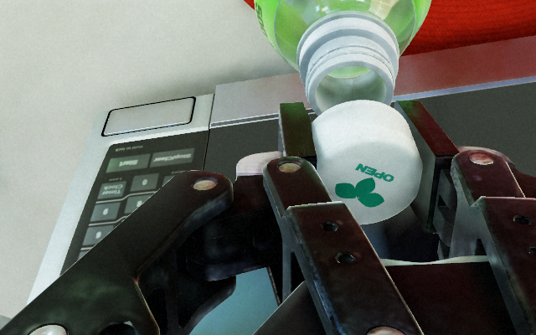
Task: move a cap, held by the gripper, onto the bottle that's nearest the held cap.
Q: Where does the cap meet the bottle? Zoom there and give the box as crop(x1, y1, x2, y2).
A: crop(210, 10, 440, 240)
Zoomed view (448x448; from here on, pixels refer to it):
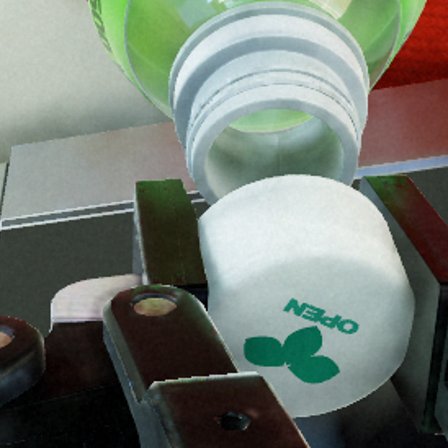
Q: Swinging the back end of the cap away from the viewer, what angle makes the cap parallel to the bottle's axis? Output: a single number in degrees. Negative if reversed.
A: 6
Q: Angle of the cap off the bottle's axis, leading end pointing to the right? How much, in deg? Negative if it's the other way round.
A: -6
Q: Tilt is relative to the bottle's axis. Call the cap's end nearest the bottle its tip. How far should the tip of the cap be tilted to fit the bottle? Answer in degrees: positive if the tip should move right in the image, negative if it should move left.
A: +6°
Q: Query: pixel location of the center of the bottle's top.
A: (274, 166)
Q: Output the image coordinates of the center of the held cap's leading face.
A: (283, 260)
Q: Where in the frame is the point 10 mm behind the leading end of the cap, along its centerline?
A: (295, 305)
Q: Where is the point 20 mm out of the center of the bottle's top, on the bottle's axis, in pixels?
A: (282, 256)
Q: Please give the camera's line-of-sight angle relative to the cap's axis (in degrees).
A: 39
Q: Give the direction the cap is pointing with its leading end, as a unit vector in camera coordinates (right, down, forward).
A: [-0.05, -0.63, 0.77]
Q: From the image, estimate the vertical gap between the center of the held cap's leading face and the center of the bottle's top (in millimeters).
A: 21.0
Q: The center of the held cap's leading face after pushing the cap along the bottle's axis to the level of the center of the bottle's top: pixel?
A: (275, 165)
